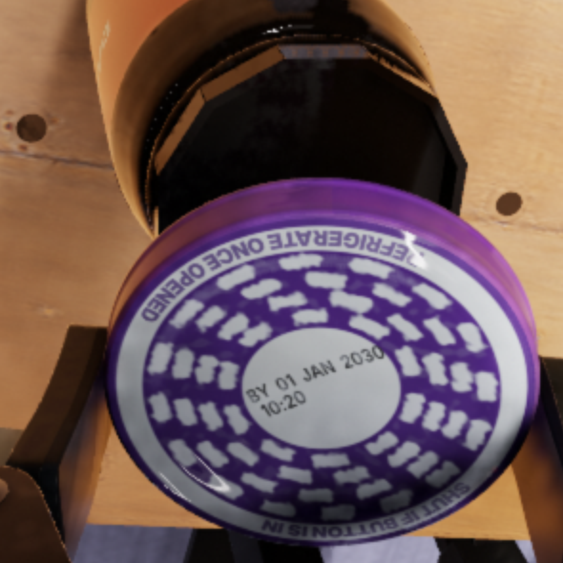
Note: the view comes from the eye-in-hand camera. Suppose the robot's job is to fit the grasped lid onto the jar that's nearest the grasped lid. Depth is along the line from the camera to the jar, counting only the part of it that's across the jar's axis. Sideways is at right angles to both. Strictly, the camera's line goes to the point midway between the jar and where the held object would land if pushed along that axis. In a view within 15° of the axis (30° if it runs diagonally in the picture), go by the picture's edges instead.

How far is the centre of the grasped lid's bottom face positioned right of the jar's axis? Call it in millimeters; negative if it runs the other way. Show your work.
Leading end at x=321, y=361, jar at x=316, y=207
Gap along the axis ≈ 40.8 mm
Pushed straight on, it lands at x=270, y=235
Its miss has a component of 53.1 px left
Scale that way ≈ 5.31 px/mm
Offset = 53.1 / 5.31 = 10.0 mm
Final answer: -10.0
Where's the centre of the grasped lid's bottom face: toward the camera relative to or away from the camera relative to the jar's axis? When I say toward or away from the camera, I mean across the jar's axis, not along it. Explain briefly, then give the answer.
Leading end at x=321, y=361, jar at x=316, y=207
Gap along the axis ≈ 40.8 mm
Pushed straight on, it lands at x=270, y=235
Its miss has a component of 6.7 px away from the camera
Scale that way ≈ 4.54 px/mm
Offset = 6.7 / 4.54 = 1.5 mm
Final answer: Away
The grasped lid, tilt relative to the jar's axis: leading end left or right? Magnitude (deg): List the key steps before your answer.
Leading end at x=321, y=361
10 mm back along its center line: x=320, y=403
If it were straight, that would be at x=337, y=399
The difference has a component of 16.4 px left
At about 6.69 px/mm, that's 16.4 / 6.69 = 2.5 mm
Its rear end leans asin(2.5 / 10) = 14° that way, so its leading end points right
Final answer: 14° right
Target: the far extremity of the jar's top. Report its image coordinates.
x=367, y=325
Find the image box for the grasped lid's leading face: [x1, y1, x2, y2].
[107, 175, 536, 511]
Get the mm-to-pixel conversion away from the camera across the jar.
4.6
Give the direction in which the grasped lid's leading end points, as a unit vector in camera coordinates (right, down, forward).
[0.02, -0.54, 0.84]
